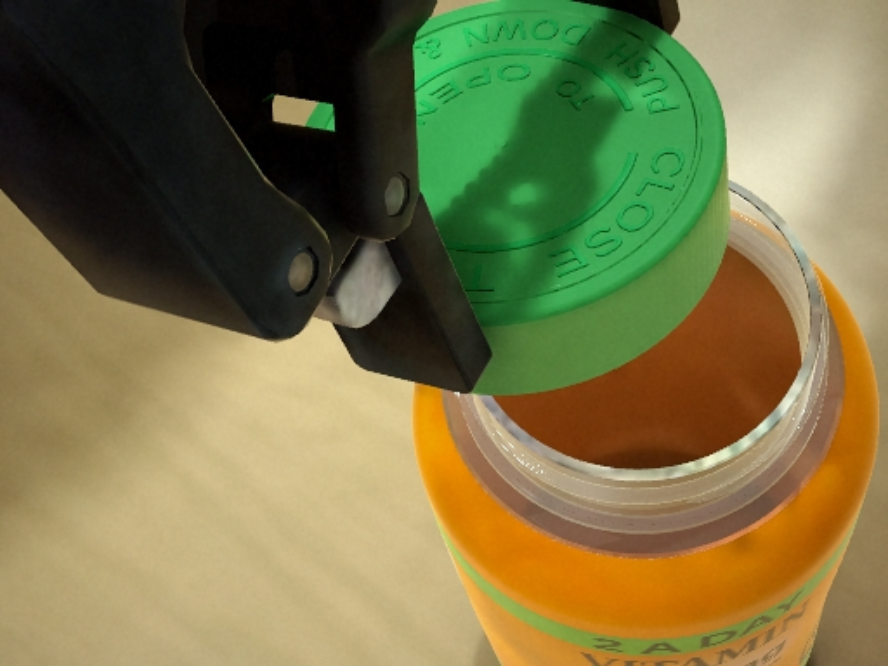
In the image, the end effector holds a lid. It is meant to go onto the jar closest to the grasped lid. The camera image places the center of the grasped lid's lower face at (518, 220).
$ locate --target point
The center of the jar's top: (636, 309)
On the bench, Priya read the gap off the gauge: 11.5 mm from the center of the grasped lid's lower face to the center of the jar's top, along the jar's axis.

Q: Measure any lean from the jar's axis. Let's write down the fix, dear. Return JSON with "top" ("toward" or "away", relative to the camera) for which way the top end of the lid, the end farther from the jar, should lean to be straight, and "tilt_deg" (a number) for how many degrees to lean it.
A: {"top": "toward", "tilt_deg": 9}
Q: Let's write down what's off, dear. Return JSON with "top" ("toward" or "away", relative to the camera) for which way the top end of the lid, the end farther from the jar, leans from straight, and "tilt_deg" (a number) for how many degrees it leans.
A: {"top": "away", "tilt_deg": 9}
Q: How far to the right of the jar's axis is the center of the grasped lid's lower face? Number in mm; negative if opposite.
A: -18.3
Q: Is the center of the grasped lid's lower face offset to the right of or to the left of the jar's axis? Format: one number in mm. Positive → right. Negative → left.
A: -18.3
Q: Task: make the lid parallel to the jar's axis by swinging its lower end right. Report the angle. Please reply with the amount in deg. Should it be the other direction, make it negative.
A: -3
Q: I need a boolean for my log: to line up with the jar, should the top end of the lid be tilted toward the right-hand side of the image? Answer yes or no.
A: yes
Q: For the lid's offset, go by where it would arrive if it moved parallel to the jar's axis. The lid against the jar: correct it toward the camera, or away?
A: toward the camera
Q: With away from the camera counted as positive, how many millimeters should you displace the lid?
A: -13.2 mm
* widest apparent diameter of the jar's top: 368 px
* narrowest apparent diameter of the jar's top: 319 px
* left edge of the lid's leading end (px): (317, 249)
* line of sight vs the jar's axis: 27°
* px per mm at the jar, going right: 5.9
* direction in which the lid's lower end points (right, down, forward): [0.19, 0.58, 0.80]
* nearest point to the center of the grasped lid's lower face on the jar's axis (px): (635, 277)
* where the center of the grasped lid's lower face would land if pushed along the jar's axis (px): (524, 254)
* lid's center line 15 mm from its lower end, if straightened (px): (509, 172)
